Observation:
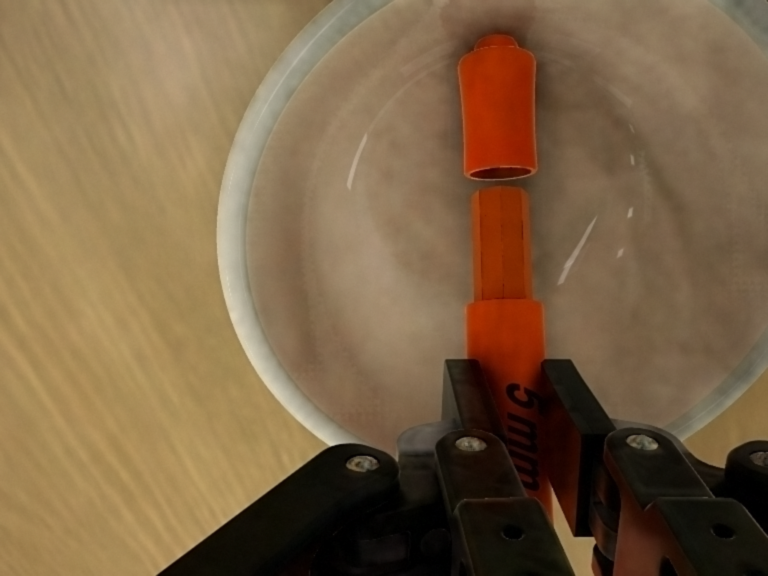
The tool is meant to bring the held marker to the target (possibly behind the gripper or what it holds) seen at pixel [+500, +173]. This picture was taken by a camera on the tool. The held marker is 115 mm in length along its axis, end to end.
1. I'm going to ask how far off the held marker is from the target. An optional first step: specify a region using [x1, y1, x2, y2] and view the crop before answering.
[380, 120, 670, 410]
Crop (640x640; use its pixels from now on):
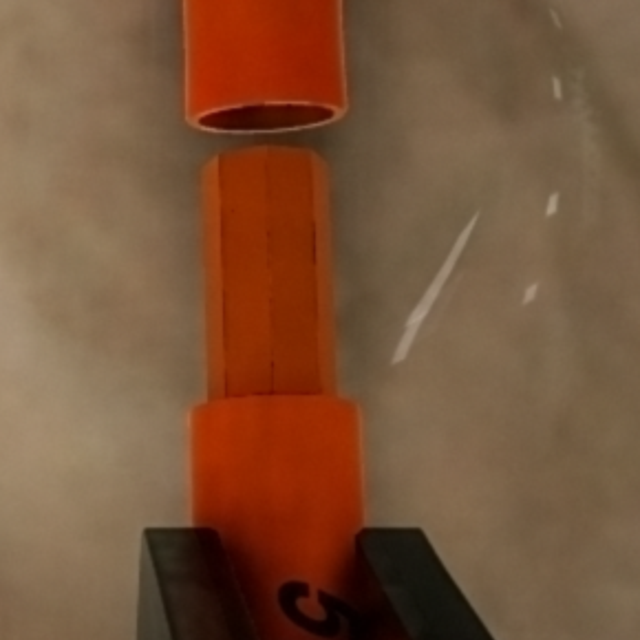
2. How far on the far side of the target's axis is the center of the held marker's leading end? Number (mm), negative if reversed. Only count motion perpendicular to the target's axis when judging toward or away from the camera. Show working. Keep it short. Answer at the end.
Leading end at (264, 166), target at (266, 117)
Gap along the axis ≈ 5.7 mm
Pushed straight in, it lands at (262, 114)
Its miss has a component of 4.0 px to the near side
Scale that way ≈ 1.76 px/mm
Offset = 4.0 / 1.76 = 2.3 mm
Final answer: -2.3
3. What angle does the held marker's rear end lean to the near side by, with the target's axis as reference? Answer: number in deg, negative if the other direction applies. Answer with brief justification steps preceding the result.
If it were straight, the held marker would be seen about 81° from end-on
It's seen about 71° from end-on
Its rear end leans 81 - 71 = 10° to the near side, so its leading end points to the far side
Final answer: +10
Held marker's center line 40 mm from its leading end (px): (277, 534)
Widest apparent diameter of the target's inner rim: 136 px
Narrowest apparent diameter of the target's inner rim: 26 px
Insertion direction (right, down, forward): [-0.03, -1.00, 0.05]
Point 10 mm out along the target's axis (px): (269, 208)
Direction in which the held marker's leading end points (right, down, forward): [0.00, -0.98, 0.22]
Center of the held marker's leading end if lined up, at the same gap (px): (267, 169)
